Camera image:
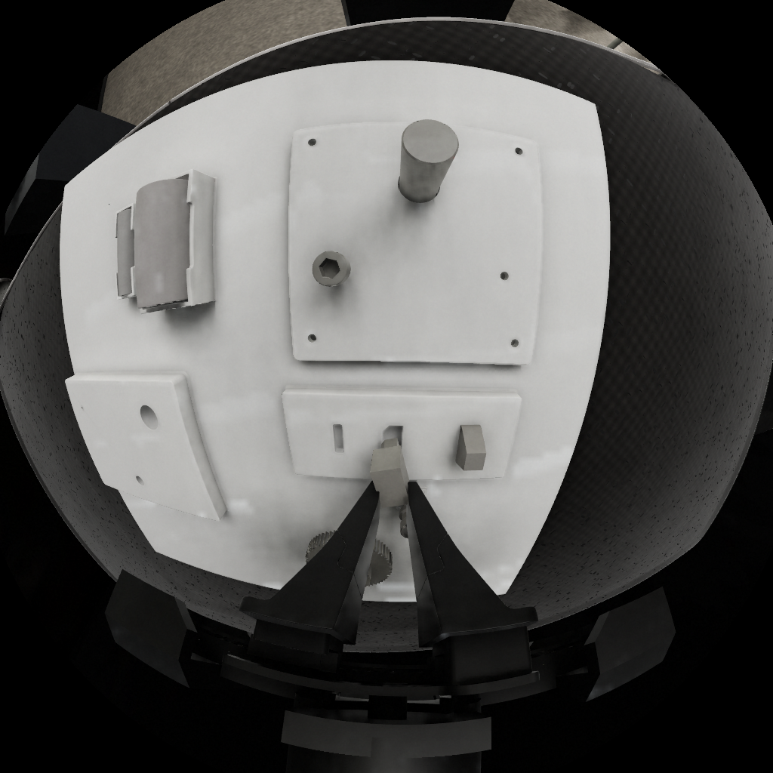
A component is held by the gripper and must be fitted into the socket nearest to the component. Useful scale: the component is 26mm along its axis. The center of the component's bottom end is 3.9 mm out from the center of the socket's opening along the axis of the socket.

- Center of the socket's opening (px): (392, 442)
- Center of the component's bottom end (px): (392, 453)
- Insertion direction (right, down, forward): [0.03, -0.36, 0.93]
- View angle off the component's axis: 36.0 degrees
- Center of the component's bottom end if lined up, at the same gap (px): (391, 446)
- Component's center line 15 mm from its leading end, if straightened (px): (392, 471)
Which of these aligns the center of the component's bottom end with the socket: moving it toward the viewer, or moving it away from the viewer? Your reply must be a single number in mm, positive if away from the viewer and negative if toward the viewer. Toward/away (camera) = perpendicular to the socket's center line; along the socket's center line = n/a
-4
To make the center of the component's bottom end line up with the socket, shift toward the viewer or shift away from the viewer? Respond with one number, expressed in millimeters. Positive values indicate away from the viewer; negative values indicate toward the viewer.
-4
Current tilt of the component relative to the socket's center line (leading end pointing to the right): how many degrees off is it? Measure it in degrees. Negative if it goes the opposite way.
1.0
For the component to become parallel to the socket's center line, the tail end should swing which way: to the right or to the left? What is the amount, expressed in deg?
1.0 degrees right
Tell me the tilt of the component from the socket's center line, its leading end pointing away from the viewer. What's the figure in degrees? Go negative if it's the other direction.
-1.7
